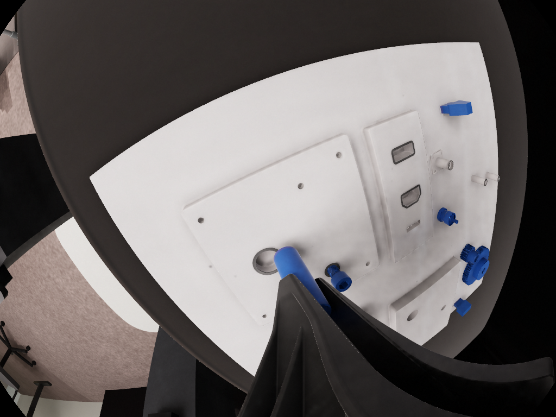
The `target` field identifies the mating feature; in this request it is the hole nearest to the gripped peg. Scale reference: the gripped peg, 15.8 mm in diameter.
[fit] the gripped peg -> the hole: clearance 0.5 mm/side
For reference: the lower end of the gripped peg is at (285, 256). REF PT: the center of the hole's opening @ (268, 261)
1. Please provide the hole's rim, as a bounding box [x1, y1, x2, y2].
[255, 250, 281, 272]
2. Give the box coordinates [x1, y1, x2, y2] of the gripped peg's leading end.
[273, 245, 298, 266]
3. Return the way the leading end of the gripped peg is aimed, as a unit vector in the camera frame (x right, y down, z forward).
[-0.25, -0.39, 0.88]
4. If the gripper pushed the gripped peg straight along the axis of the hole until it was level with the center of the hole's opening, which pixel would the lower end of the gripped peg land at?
(283, 251)
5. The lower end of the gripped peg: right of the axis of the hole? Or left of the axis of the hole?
right
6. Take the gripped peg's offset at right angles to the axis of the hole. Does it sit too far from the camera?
No.
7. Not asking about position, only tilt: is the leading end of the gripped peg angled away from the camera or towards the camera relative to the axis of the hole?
towards
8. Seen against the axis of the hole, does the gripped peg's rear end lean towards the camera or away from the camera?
away
